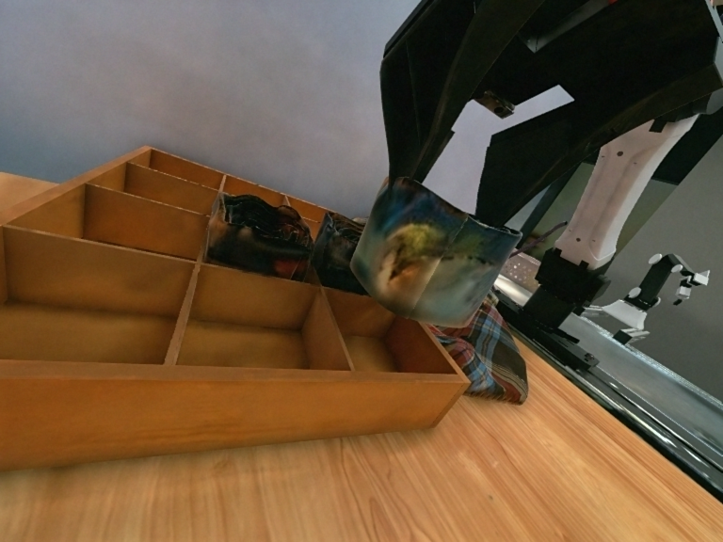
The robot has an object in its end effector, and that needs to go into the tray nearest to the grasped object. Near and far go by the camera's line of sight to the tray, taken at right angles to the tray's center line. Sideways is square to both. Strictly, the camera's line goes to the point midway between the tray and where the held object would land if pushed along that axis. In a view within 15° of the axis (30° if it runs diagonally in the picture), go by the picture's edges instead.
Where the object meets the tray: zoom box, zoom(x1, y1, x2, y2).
zoom(210, 150, 520, 460)
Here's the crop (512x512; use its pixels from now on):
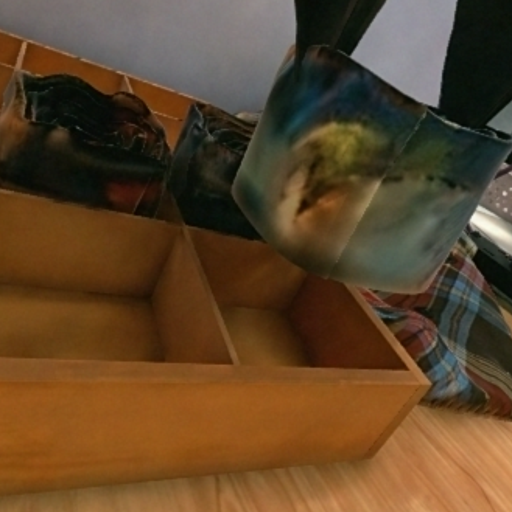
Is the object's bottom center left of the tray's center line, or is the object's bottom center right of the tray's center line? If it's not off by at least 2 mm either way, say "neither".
neither
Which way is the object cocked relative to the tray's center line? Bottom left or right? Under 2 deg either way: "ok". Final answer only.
right
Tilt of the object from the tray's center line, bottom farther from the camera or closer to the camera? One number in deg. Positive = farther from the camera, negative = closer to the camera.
-1.8
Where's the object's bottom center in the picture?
(325, 232)
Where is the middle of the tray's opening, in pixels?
(291, 295)
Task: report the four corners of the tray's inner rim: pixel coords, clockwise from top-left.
(186, 227), (320, 253), (410, 372), (241, 367)
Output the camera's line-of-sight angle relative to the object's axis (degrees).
71.6 deg
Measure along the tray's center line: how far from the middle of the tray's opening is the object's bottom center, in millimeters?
34 mm
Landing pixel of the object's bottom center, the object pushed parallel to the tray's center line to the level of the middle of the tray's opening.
(289, 294)
